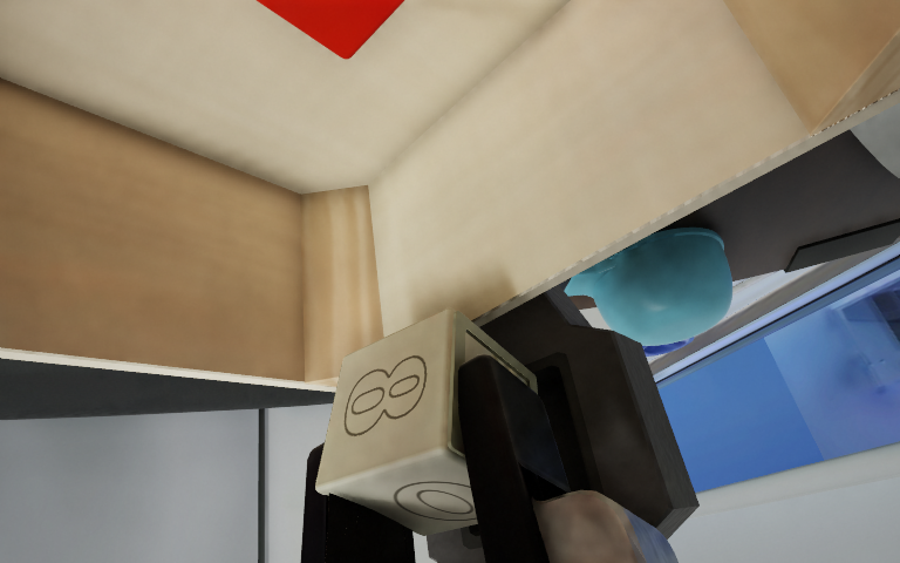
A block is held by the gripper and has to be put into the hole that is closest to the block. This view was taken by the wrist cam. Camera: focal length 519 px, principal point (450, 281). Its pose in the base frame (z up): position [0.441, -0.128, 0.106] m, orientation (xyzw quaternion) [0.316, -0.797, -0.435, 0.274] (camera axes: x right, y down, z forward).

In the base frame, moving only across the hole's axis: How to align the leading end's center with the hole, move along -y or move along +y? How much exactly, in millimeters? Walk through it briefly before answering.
Move down in the image ≈ -1.1 mm, along [0.00, 0.28, 0.96]
Move farther from the camera ≈ 2.0 mm, along [0.00, 0.96, -0.28]
y: -1.1 × 0.28 + 2.0 × 0.96 = 1.6 mm
Answer: 1.6 mm +y
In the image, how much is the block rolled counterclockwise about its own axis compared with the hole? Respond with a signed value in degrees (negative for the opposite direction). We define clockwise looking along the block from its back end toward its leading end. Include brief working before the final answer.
Across its leading end, its midline runs from (480, 395) to (481, 525)
Matched to the hole, that would run from (481, 394) to (480, 525)
So it's rolled about 1° counterclockwise
Answer: 1
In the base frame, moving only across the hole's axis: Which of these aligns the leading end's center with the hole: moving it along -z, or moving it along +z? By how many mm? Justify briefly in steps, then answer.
Move down in the image ≈ -1.1 mm, along [0.00, 0.28, 0.96]
Move farther from the camera ≈ 2.0 mm, along [0.00, 0.96, -0.28]
z: -1.1 × 0.96 + 2.0 × -0.28 = -1.6 mm
Answer: 1.6 mm -z
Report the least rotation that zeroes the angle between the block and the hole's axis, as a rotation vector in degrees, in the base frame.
[0, -18, 5]
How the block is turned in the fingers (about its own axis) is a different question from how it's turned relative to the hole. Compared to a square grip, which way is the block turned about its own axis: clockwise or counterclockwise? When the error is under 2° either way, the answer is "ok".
clockwise
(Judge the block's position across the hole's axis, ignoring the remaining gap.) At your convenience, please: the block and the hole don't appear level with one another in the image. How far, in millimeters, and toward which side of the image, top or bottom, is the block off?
Toward the bottom, 1.1 mm
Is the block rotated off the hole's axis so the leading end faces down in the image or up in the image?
down
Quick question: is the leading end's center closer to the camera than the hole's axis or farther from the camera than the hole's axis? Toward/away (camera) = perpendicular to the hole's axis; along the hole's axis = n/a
closer
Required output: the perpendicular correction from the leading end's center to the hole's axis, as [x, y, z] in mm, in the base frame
[0.0, 1.6, -1.6]
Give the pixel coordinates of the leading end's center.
(480, 454)
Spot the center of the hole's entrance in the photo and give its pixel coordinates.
(513, 451)
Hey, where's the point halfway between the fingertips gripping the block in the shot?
(420, 418)
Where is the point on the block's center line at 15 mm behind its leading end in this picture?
(436, 426)
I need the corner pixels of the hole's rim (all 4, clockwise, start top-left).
(449, 405), (557, 362), (598, 510), (470, 537)
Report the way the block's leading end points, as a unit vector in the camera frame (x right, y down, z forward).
[0.60, 0.56, 0.57]
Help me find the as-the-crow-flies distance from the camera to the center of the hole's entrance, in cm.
12.9 cm
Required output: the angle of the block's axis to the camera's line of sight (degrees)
42
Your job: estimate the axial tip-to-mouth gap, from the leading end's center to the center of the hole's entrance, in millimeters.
15.3
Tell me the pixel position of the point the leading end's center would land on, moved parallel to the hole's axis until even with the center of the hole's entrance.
(520, 456)
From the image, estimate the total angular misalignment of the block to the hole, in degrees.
19
